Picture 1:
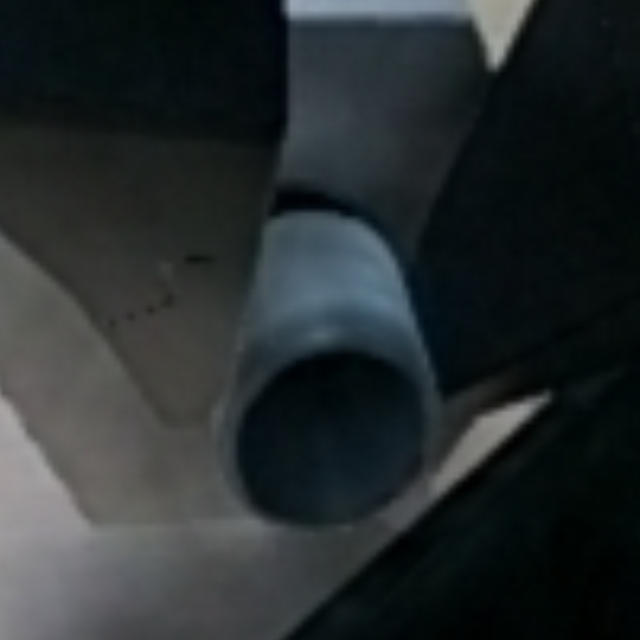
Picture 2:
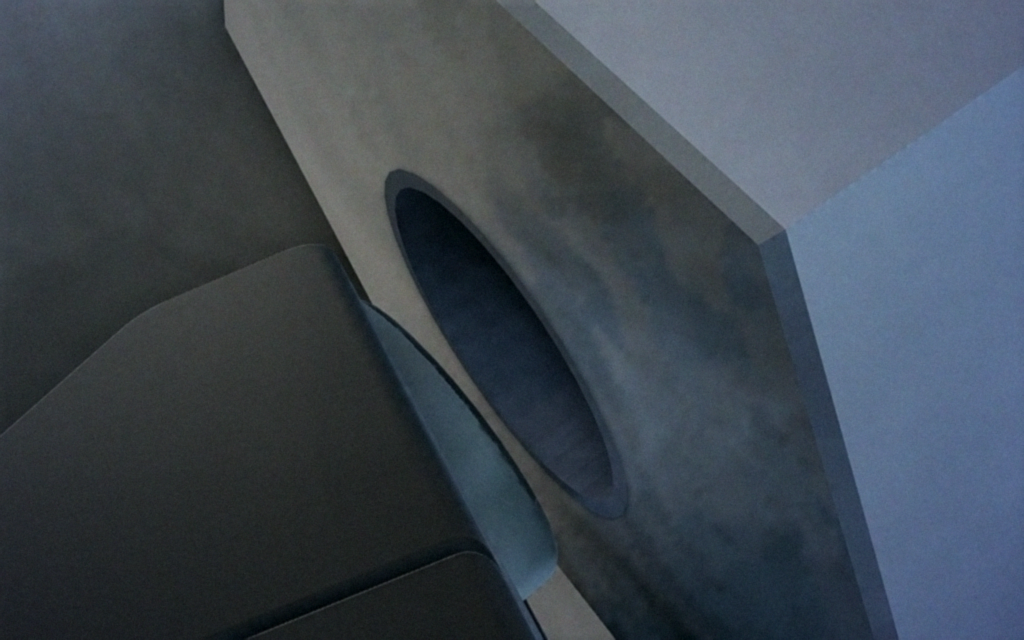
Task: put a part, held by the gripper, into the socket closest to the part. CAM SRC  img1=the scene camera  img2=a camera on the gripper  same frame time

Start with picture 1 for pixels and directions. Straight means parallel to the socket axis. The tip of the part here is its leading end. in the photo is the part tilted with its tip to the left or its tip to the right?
left

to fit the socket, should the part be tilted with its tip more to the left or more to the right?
right

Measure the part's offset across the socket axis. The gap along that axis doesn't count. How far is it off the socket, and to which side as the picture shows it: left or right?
2 mm to the right

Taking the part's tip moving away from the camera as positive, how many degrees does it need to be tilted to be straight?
-3°

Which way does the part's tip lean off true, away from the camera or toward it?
Away

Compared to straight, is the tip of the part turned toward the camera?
No

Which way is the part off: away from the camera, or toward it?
toward

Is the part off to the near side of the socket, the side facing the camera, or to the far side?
near
